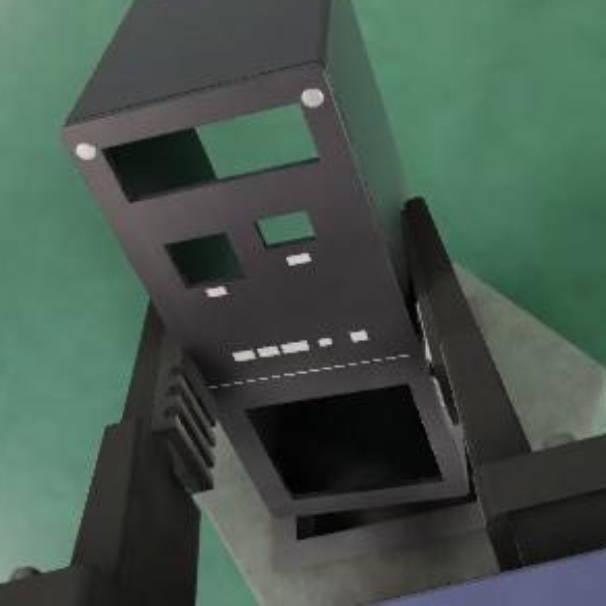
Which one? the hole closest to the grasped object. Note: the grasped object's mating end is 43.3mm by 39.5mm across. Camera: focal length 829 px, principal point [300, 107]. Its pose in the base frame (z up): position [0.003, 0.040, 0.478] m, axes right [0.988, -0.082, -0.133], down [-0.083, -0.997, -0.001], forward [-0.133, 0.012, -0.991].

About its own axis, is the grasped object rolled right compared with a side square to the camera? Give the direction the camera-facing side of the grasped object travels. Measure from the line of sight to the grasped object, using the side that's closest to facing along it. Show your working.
Across its leading end, its midline runs from [281, 426] to [459, 399]
Square to the camera, that would run from [283, 450] to [452, 376]
So it's rolled about 18° left
=> No

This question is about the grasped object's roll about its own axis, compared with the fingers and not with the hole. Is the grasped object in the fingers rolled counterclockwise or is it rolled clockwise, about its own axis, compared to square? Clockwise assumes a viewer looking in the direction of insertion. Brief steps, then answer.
Across its leading end, its midline runs from [281, 426] to [459, 399]
Square in the fingers, that would run from [281, 435] to [458, 390]
So it's rolled about 7° clockwise
=> Clockwise

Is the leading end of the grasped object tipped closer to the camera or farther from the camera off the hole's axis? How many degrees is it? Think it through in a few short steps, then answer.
If it were straight, the grasped object would be seen about 39° from end-on
It's seen about 40° from end-on
Its back end leans 40 - 39 = 1° farther from the camera, so its leading end points closer to the camera
=> Closer, 1 degree

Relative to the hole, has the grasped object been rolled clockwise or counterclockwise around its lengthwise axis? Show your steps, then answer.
Across its leading end, its midline runs from [281, 426] to [459, 399]
Matched to the hole, that would run from [281, 434] to [458, 392]
So it's rolled about 6° clockwise
=> Clockwise

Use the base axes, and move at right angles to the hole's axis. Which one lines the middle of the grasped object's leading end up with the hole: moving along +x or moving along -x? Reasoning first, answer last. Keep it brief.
Move right ≈ 2.9 mm, along [0.94, 0.30, -0.18]
Move farther from the camera ≈ 0.6 mm, along [-0.31, 0.48, -0.82]
x: 2.9 × 0.94 + 0.6 × -0.31 = 2.5 mm
=> +x

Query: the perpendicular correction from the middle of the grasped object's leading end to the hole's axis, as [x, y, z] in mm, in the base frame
[2.5, 1.2, -1.0]

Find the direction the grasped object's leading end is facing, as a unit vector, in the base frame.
[0.17, -0.83, -0.53]
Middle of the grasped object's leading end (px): [368, 413]
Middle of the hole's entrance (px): [385, 418]
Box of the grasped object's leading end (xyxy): [272, 322, 471, 520]
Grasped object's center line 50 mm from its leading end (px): [298, 242]
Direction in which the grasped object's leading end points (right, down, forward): [0.30, 0.82, 0.49]
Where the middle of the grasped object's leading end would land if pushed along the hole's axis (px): [374, 426]
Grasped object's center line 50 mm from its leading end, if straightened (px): [298, 245]
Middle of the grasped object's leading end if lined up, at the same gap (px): [380, 406]
